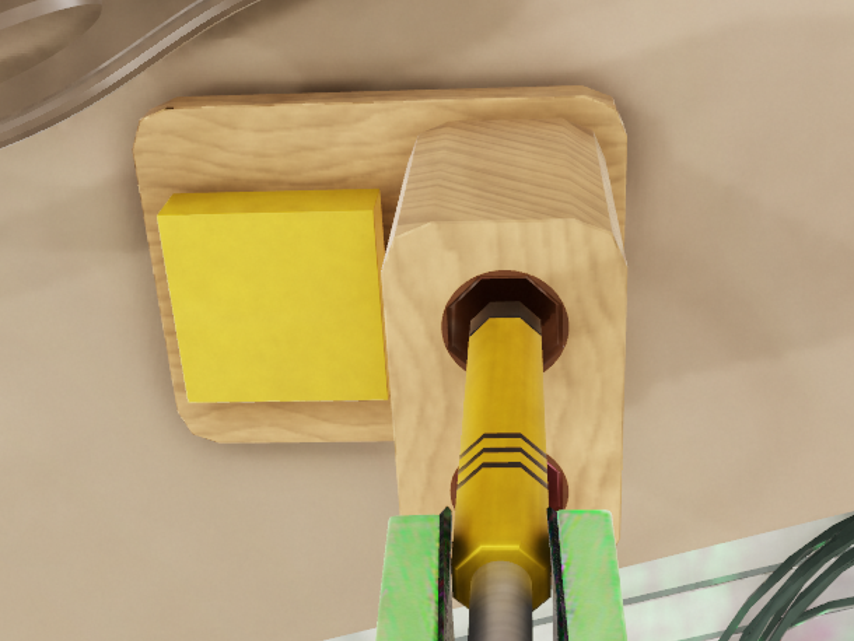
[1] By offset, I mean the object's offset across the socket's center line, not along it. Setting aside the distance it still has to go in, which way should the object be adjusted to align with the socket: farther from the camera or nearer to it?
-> Farther
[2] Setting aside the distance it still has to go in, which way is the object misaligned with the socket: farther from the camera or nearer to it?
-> Nearer
